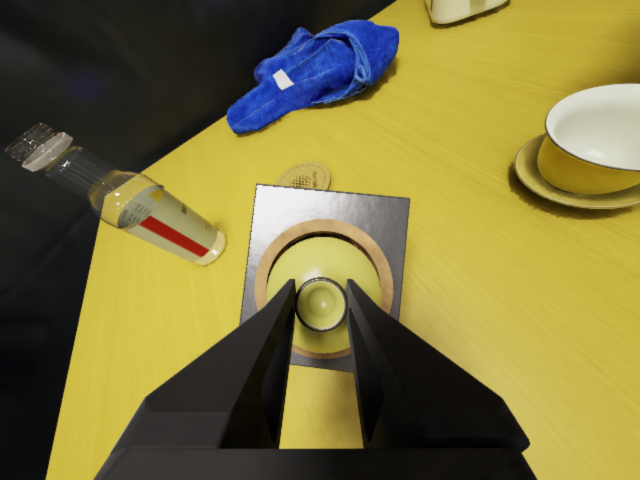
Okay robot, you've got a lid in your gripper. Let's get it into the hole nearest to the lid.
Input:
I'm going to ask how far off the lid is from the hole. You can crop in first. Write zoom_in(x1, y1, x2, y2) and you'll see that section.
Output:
zoom_in(220, 180, 460, 420)
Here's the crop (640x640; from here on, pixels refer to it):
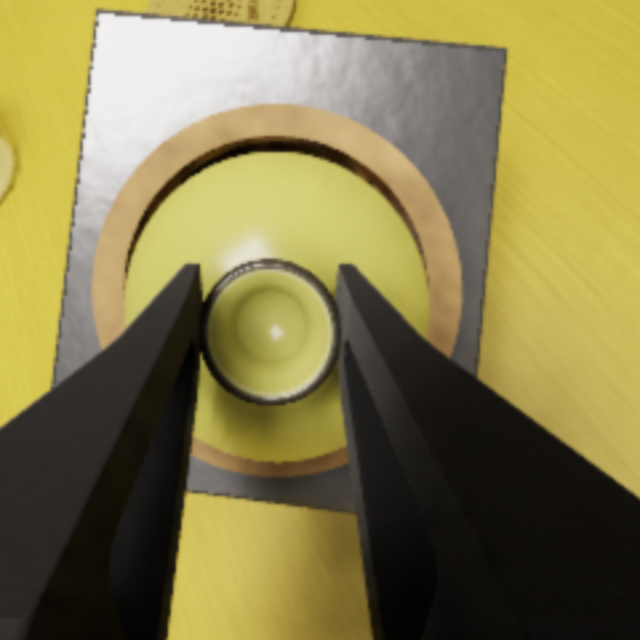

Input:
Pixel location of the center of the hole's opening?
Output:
(274, 287)

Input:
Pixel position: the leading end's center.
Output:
(275, 302)

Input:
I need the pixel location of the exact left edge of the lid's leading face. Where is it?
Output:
(126, 301)

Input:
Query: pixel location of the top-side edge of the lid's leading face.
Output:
(275, 152)

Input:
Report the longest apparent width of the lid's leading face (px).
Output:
307

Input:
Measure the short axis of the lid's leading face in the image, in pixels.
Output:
300

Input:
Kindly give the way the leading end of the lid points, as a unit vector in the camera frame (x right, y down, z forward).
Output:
[0.05, 0.07, 1.00]

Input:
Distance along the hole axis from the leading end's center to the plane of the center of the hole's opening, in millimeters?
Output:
Can't tell exactly from nearly end-on: about 0 to 15 mm. A side view would settle it.

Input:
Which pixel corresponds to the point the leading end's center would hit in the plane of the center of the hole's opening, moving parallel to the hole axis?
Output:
(275, 301)

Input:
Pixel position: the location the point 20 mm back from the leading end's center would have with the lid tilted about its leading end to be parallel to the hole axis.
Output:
(272, 322)

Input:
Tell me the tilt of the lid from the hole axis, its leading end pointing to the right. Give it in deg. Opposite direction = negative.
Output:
1

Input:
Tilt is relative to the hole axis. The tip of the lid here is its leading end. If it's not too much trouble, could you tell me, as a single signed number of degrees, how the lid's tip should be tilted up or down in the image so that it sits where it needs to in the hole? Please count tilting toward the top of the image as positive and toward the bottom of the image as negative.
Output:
+2°

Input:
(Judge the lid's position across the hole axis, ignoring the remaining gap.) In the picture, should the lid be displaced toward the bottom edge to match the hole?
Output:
No

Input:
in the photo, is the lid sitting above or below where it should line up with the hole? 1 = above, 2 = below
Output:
2

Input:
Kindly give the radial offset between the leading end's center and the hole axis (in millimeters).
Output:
3
